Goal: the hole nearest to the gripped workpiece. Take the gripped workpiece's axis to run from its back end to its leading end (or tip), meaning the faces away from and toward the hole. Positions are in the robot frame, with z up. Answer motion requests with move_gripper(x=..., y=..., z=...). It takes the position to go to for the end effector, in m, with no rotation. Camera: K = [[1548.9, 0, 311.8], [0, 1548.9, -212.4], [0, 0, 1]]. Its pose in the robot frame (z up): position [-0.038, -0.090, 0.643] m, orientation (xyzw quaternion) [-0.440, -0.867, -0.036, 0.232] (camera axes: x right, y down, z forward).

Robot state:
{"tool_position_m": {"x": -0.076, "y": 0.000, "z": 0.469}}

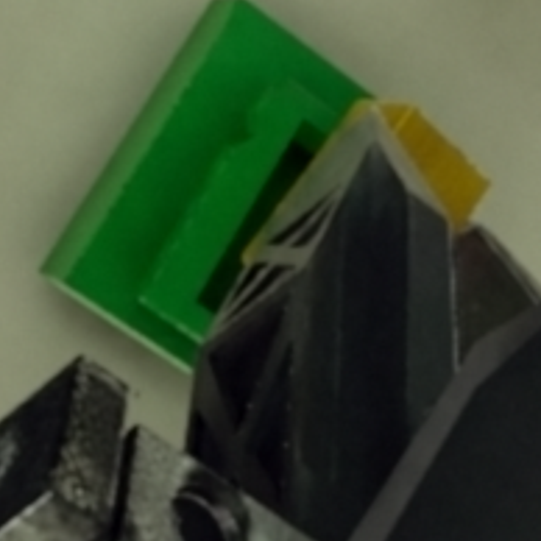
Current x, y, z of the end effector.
{"x": -0.076, "y": 0.000, "z": 0.469}
